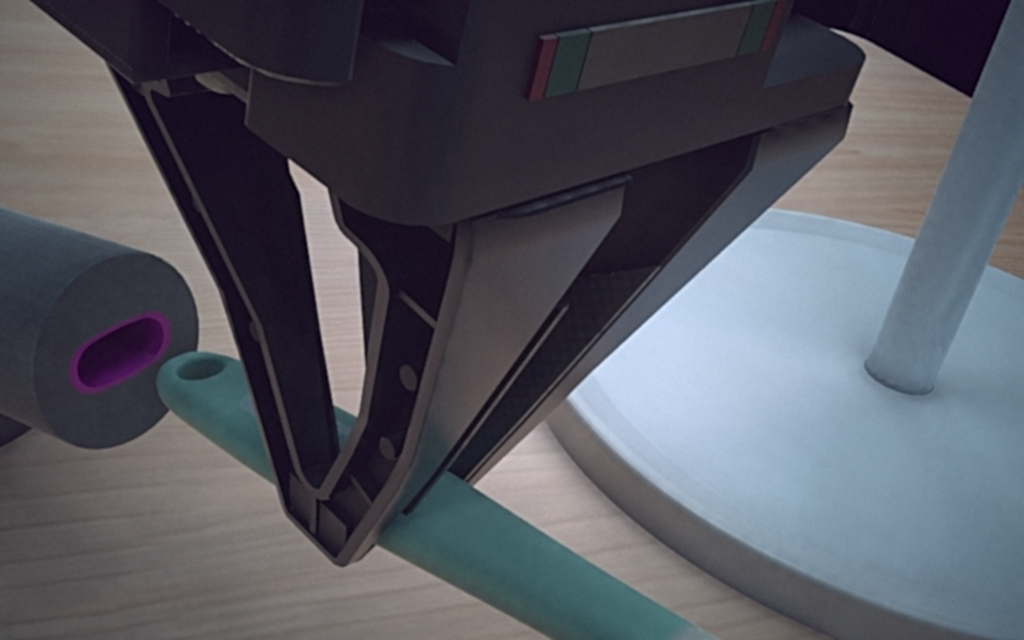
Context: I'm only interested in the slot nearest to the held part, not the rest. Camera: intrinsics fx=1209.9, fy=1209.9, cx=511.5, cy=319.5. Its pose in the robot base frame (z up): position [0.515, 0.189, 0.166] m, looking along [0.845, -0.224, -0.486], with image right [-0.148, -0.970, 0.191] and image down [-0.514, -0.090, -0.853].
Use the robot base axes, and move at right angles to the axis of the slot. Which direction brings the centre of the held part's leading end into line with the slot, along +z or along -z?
+z

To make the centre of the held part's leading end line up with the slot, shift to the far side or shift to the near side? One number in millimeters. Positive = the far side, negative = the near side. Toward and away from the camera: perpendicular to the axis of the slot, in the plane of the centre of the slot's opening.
-2

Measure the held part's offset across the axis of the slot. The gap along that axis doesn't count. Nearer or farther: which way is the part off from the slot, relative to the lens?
Farther

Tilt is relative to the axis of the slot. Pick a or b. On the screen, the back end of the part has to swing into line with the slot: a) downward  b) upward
b

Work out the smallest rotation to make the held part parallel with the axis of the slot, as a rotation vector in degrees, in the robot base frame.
[1, 2, 9]

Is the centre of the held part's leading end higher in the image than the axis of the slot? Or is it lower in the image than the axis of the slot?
higher

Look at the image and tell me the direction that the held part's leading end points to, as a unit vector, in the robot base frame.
[0.79, 0.59, -0.19]

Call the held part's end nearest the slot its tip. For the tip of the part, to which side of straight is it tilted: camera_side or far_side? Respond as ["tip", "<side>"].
["tip", "far_side"]

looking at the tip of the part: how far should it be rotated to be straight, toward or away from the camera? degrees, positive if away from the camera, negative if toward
-6.9°
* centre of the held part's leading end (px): (175, 367)
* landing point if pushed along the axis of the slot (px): (134, 351)
